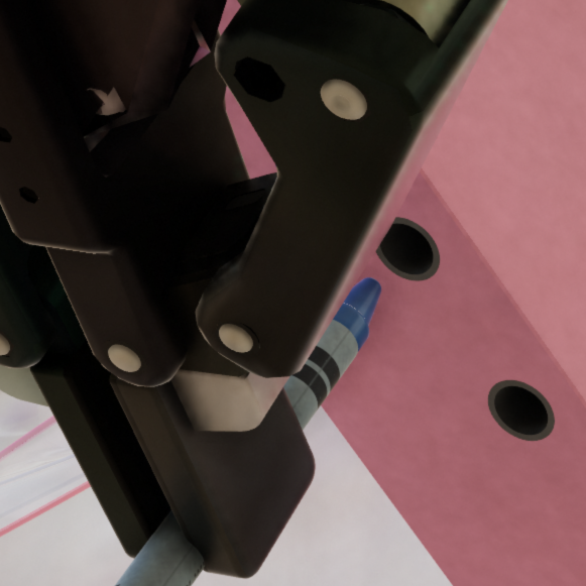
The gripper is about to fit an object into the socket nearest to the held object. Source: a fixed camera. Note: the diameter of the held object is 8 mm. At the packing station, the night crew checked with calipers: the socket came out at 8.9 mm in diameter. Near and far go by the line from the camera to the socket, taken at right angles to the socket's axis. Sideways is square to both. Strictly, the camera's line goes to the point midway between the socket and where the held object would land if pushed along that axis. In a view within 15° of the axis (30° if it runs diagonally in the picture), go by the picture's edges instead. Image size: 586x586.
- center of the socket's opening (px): (406, 249)
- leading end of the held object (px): (374, 282)
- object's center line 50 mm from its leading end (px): (204, 514)
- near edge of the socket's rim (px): (420, 232)
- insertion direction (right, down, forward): [0.44, -0.54, 0.72]
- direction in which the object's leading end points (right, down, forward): [0.42, -0.62, 0.67]
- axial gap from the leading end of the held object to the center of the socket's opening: 9.4 mm
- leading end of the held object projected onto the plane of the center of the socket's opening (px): (404, 247)

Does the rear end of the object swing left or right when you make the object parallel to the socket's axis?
left

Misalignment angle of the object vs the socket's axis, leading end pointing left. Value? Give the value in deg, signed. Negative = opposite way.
4

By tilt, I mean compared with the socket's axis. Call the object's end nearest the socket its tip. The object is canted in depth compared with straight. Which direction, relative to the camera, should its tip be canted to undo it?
Away from the camera

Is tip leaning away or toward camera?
toward
